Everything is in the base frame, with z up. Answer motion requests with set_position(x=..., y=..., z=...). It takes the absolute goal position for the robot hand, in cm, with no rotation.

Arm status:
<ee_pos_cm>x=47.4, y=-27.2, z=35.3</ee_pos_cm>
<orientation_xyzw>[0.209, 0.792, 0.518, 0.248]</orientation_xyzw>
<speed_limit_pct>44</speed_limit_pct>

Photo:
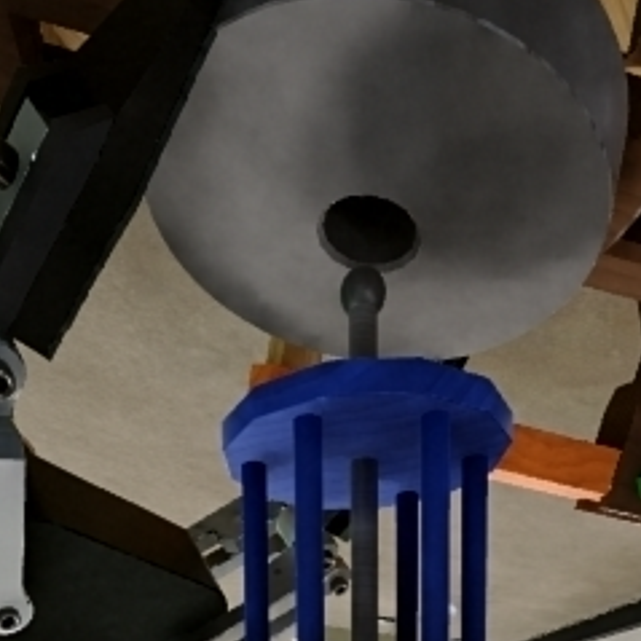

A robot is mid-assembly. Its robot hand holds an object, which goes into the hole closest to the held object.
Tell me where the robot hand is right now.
x=47.4, y=-27.2, z=35.3

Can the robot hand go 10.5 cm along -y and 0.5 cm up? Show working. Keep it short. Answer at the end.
Now at x=47.4, y=-27.2, z=35.3
Move by x=0.0, y=-10.5, z=0.5
x: 47.4 + 0.0 = 47.4
y: -27.2 - 10.5 = -37.7
z: 35.3 + 0.5 = 35.8
Answer: set_position(x=47.4, y=-37.7, z=35.8)

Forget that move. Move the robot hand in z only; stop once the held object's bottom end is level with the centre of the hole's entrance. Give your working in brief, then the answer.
Now at x=47.4, y=-27.2, z=35.3
Move by x=0.0, y=0.0, z=-0.8
x: 47.4 + 0.0 = 47.4
y: -27.2 + 0.0 = -27.2
z: 35.3 - 0.8 = 34.5
Answer: set_position(x=47.4, y=-27.2, z=34.5)

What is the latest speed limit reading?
44%
